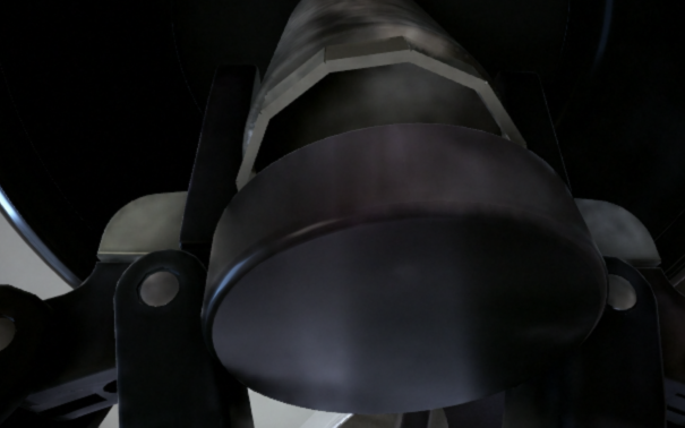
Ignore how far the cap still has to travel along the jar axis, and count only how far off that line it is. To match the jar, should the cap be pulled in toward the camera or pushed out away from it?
Pulled in

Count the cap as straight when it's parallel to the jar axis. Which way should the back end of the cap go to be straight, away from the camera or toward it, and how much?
Toward the camera, 17.8 degrees.

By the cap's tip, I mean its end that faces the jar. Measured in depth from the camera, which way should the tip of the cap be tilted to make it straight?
Away from the camera
